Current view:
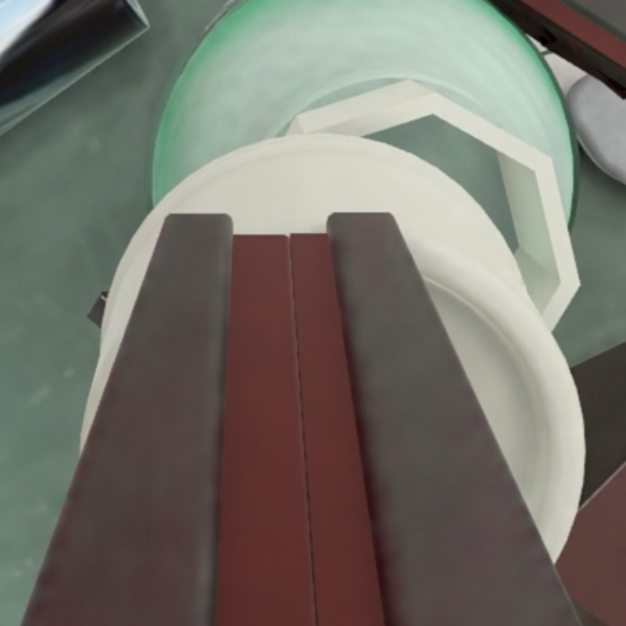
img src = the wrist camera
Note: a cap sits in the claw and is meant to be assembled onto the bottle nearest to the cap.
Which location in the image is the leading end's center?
(314, 344)
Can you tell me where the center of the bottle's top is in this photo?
(413, 270)
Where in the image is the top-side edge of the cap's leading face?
(318, 129)
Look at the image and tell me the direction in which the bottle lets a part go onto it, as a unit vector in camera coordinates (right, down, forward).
[-0.02, -0.35, 0.93]
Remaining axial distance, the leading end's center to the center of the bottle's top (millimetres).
Unclear from nearly end-on: about 0 to 7 mm. A look from the side would help.
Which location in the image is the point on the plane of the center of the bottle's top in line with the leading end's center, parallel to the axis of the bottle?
(312, 332)
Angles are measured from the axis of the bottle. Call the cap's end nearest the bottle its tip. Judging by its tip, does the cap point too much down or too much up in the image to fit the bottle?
up
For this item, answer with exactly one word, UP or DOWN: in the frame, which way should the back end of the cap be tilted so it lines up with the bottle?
UP
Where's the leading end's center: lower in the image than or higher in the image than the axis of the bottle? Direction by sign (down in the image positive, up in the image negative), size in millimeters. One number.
4.8
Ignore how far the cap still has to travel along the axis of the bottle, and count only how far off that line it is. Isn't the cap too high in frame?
No
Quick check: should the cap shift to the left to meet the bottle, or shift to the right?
It should shift to the right.
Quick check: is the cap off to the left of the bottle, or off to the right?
It's off to the left.
